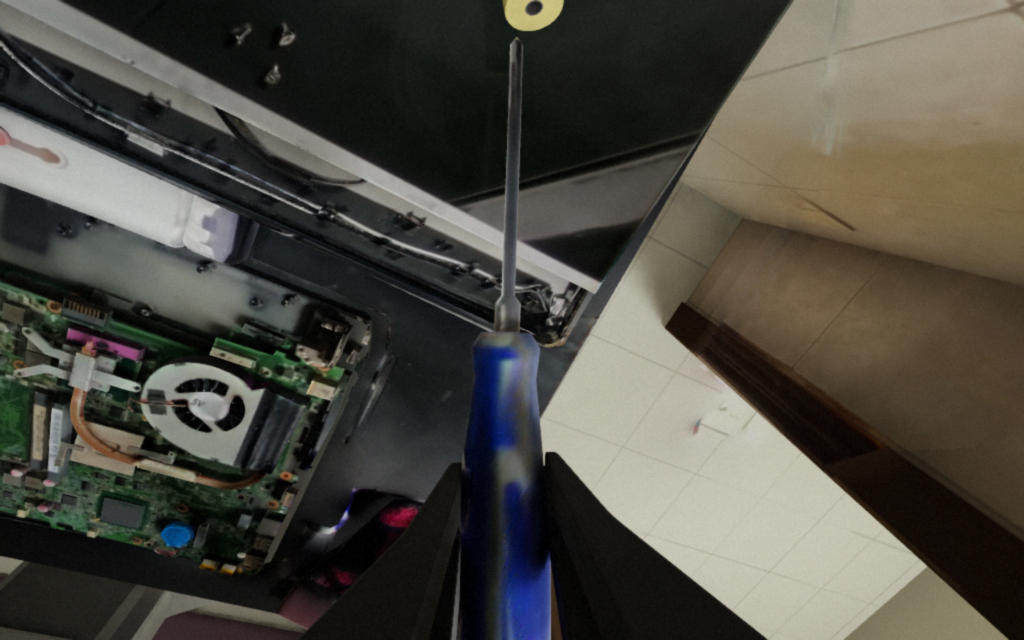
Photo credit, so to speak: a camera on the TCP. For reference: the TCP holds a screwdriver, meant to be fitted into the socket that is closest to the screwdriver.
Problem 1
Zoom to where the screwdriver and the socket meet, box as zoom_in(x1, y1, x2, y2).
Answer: zoom_in(410, 0, 570, 160)
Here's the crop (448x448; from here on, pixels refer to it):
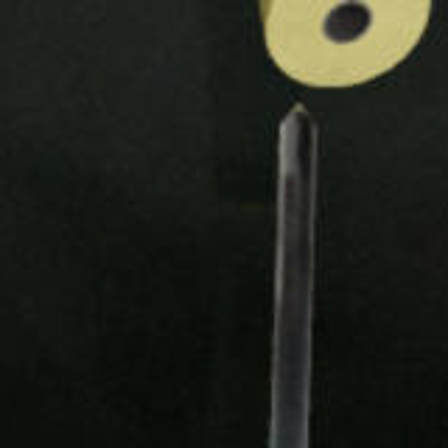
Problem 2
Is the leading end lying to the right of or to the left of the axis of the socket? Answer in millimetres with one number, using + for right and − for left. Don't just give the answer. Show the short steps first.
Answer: Leading end at (298, 102), socket at (347, 22)
Gap along the axis ≈ 10.6 mm
Pushed straight in, it lands at (284, 5)
Its miss has a component of 60.0 px left
Scale that way ≈ 9.66 px/mm
Offset = 60.0 / 9.66 = 6.2 mm
Answer: -6.2
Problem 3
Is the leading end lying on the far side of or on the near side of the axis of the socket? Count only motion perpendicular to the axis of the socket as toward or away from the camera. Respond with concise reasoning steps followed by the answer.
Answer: Leading end at (298, 102), socket at (347, 22)
Gap along the axis ≈ 10.6 mm
Pushed straight in, it lands at (284, 5)
Its miss has a component of 32.5 px to the near side
Scale that way ≈ 7.75 px/mm
Offset = 32.5 / 7.75 = 4.2 mm
Answer: near side
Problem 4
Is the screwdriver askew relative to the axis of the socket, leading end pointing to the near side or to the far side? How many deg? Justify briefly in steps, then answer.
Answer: If it were straight, the screwdriver would be seen about 52° from end-on
It's seen about 50° from end-on
Its tail end leans 52 - 50 = 2° to the near side, so its leading end points to the far side
Answer: 2° to the far side
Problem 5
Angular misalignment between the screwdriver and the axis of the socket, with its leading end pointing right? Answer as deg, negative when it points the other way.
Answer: 9
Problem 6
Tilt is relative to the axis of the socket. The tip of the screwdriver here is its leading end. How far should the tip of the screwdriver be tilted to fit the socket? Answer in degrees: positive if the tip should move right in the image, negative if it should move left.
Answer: -9°
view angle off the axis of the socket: 50°
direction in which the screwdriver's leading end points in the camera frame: [0.02, -1.00, 0.09]
